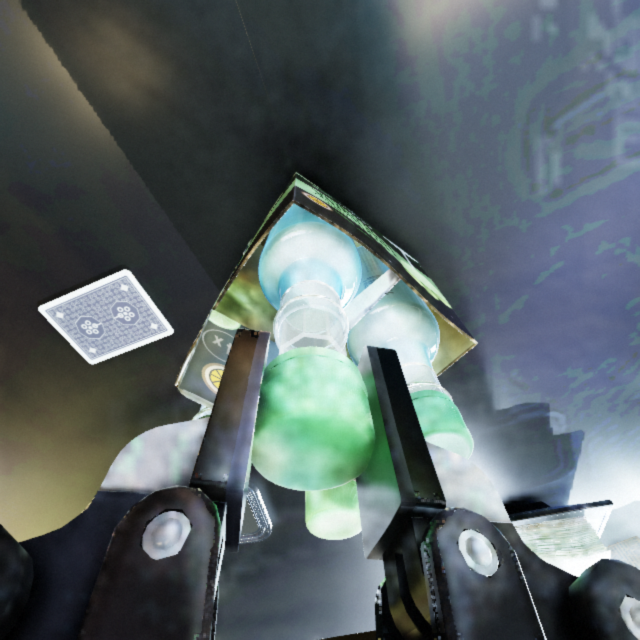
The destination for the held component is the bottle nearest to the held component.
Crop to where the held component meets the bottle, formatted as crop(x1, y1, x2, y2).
crop(190, 250, 440, 500)
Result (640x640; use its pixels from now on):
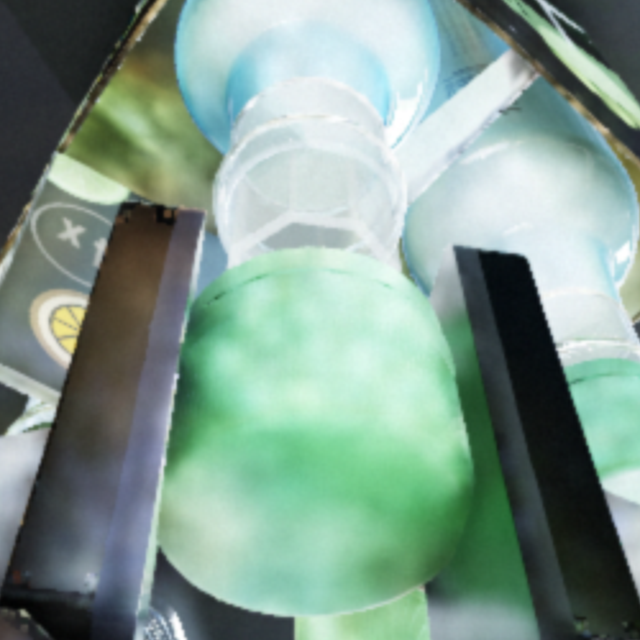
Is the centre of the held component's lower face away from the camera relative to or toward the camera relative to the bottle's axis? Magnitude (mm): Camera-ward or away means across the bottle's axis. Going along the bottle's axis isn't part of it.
4.3 mm toward
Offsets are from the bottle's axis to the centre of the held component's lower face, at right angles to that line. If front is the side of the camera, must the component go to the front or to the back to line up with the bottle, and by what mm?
To the back, 4.3 mm.
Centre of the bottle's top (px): (311, 286)
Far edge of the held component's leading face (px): (311, 448)
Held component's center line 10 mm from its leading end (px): (312, 436)
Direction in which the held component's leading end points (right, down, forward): [-0.03, -0.50, 0.86]
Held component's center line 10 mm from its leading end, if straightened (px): (311, 436)
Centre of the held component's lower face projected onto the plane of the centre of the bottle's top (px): (309, 255)
